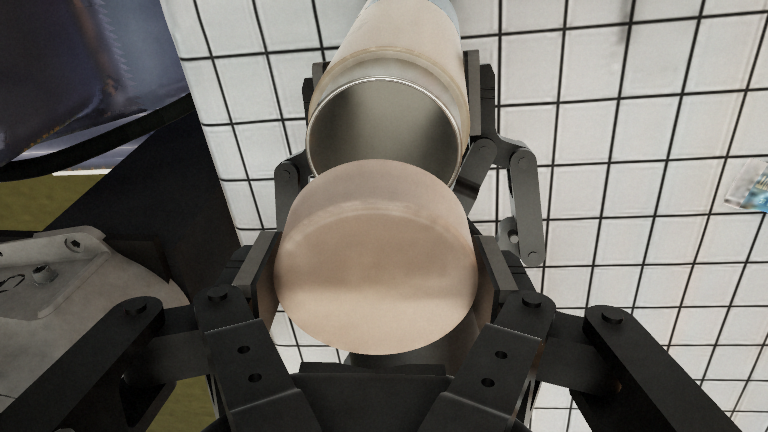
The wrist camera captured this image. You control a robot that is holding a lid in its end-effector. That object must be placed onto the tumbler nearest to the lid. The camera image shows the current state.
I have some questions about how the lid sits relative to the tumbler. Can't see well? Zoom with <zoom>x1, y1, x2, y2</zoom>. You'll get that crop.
<zoom>200, 20, 570, 390</zoom>
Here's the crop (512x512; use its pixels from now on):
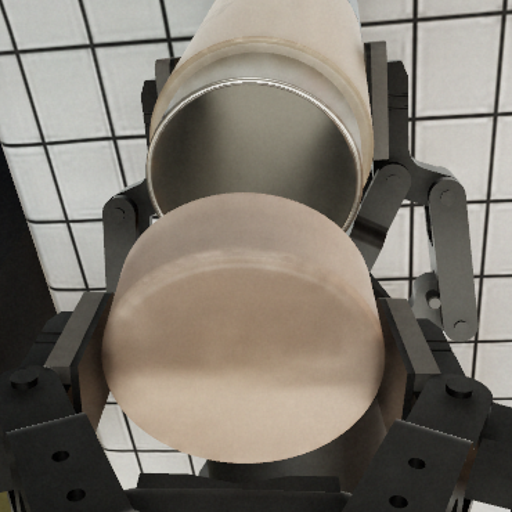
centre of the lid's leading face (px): [245, 302]
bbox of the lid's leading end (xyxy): [120, 191, 371, 392]
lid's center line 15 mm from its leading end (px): [244, 341]
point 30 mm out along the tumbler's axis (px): [239, 246]
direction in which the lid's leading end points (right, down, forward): [0.01, -0.57, 0.82]
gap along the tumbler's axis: 18.9 mm
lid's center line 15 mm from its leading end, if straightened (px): [238, 340]
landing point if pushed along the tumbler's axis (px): [252, 261]
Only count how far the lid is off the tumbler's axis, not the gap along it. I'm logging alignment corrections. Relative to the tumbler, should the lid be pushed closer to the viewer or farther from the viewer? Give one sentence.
It should be pushed closer to the viewer.
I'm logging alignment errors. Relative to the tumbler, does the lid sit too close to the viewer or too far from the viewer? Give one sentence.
It sits too far from the viewer.
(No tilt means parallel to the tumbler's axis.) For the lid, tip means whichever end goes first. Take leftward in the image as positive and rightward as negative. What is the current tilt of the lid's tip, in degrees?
5°
